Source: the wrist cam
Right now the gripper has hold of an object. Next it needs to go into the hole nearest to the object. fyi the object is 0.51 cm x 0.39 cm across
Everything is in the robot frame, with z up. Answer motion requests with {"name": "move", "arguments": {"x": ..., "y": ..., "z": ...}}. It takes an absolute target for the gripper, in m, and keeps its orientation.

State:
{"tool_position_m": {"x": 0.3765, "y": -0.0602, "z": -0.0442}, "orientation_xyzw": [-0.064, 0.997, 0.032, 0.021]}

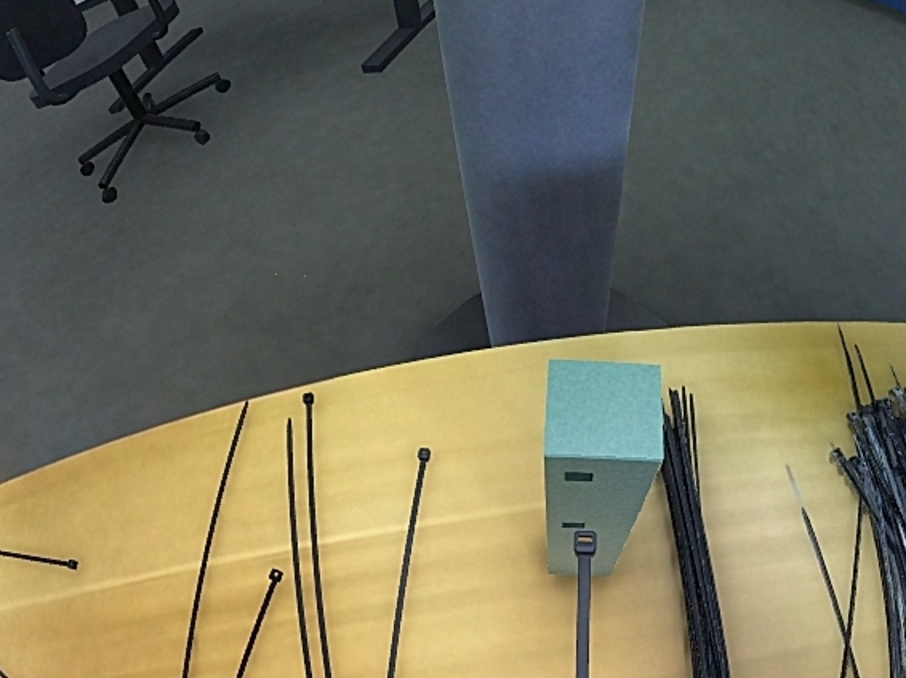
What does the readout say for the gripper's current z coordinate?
-0.0442
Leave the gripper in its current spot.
{"name": "move", "arguments": {"x": 0.3765, "y": -0.0602, "z": -0.0442}}
